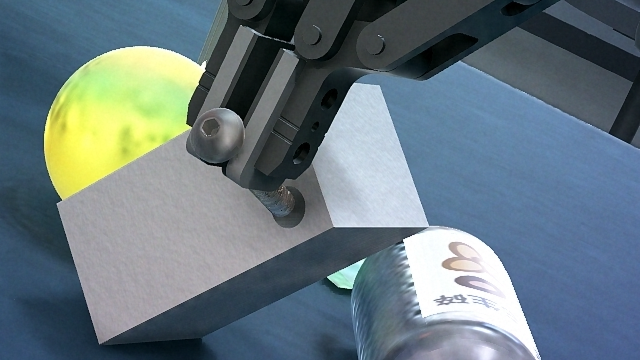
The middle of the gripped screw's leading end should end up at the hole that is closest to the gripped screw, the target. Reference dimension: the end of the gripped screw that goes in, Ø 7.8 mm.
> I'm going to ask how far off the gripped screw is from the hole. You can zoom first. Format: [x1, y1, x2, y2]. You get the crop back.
[250, 150, 350, 250]
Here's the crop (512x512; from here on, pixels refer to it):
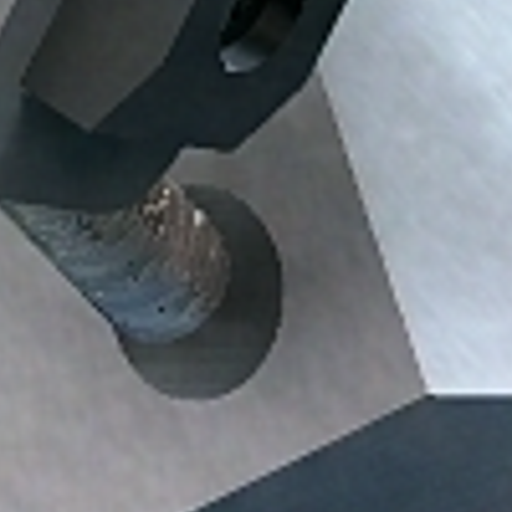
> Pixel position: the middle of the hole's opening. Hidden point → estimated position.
[195, 293]
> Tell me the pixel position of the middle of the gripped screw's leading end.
[168, 281]
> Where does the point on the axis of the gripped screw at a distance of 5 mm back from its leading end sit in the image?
[136, 248]
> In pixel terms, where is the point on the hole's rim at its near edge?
[284, 294]
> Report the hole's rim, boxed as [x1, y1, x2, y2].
[108, 185, 283, 401]
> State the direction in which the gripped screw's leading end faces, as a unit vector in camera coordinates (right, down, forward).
[0.33, 0.38, 0.87]
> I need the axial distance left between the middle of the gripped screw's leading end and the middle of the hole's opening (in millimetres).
2.0
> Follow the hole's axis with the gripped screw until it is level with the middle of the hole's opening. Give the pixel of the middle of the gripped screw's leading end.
[189, 282]
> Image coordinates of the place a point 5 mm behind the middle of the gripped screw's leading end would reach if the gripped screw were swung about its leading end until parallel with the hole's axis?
[114, 281]
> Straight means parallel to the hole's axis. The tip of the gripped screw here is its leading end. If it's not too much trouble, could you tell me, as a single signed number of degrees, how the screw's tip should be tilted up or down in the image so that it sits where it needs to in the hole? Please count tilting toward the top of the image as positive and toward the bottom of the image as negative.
+21°
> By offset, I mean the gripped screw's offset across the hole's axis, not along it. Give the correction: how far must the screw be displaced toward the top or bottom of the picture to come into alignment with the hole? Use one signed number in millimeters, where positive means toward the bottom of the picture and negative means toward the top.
+0.6 mm
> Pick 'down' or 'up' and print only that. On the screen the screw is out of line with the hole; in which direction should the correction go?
down
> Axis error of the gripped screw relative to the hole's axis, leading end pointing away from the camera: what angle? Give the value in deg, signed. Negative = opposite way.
14
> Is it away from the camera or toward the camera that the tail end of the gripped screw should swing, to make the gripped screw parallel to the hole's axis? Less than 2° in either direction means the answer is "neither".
away
